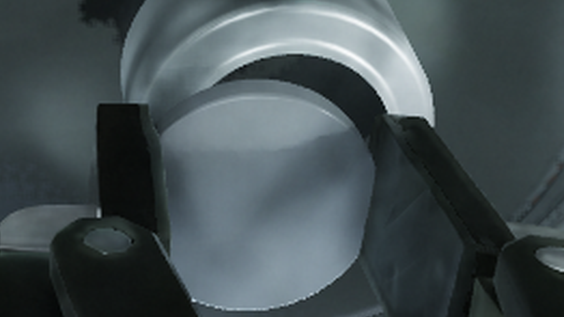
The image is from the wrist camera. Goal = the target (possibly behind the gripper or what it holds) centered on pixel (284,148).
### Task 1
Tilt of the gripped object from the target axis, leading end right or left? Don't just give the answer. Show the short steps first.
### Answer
Leading end at (247, 188)
10 mm back along its center line: (258, 224)
If it were straight, that would be at (257, 228)
The difference has a component of 2.2 px right
At about 7.5 px/mm, that's 2.2 / 7.5 = 0.3 mm
Its back end leans asin(0.3 / 10) = 2° that way, so its leading end points left
Final answer: Left

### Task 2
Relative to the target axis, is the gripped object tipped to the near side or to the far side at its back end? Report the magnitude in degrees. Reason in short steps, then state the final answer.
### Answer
Leading end at (247, 188)
10 mm back along its center line: (258, 224)
If it were straight, that would be at (257, 228)
The difference has a component of 3.3 px to the near side
At about 6.13 px/mm, that's 3.3 / 6.13 = 0.5 mm
Its back end leans asin(0.5 / 10) = 3° that way, so its leading end points to the far side
Final answer: Near side, 3 degrees
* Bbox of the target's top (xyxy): [174, 48, 397, 238]
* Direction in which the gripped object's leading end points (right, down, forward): [0.02, -0.42, 0.91]
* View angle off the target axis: 32 degrees
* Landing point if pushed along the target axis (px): (240, 159)
